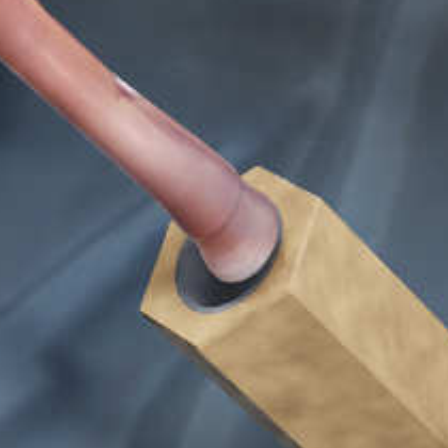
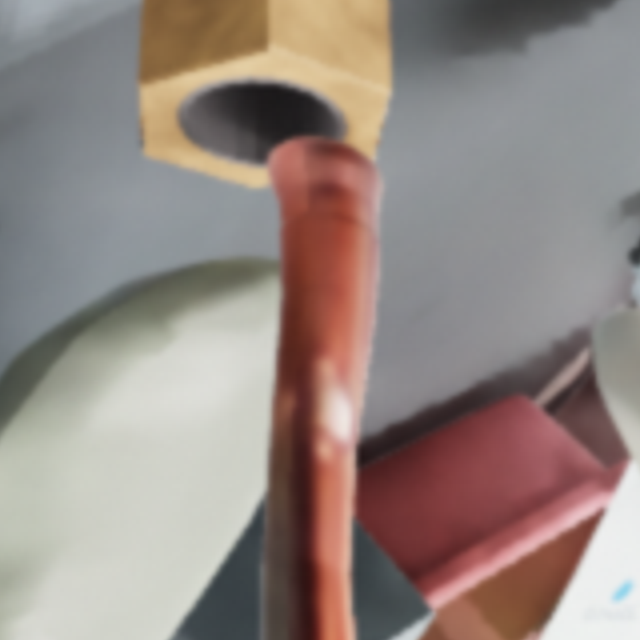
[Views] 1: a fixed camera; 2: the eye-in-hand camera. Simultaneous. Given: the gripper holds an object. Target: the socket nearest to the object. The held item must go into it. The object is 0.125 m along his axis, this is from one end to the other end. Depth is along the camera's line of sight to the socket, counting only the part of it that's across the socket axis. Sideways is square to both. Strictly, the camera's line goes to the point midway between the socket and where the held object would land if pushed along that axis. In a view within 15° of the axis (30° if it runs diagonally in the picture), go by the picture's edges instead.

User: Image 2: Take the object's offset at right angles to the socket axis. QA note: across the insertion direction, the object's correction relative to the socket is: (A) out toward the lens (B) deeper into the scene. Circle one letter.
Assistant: A
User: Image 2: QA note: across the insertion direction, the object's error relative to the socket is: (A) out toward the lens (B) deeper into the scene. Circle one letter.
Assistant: B
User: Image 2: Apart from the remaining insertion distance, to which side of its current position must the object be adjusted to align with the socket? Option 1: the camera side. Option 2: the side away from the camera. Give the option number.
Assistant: 1
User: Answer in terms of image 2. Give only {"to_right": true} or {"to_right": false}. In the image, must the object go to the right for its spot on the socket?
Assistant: {"to_right": false}
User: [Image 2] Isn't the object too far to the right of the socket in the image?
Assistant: Yes
